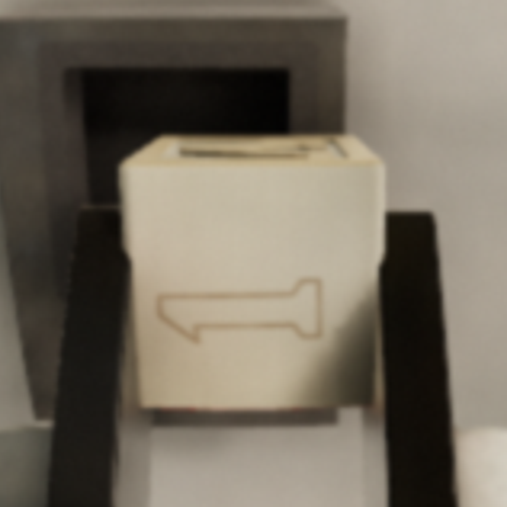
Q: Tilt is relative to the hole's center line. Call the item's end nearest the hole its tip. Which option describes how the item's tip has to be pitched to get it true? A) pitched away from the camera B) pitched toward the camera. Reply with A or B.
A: B
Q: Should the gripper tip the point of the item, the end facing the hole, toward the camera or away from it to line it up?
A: Toward the camera
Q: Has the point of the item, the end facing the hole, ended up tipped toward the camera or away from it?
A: Away from it
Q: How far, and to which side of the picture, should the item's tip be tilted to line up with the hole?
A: 2° to the left
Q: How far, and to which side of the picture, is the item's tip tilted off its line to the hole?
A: 2° to the right
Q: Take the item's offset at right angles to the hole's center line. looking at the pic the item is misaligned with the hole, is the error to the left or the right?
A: to the right
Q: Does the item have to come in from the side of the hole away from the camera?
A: Yes
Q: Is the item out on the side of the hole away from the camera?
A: Yes
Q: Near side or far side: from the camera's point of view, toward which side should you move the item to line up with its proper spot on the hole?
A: Near side
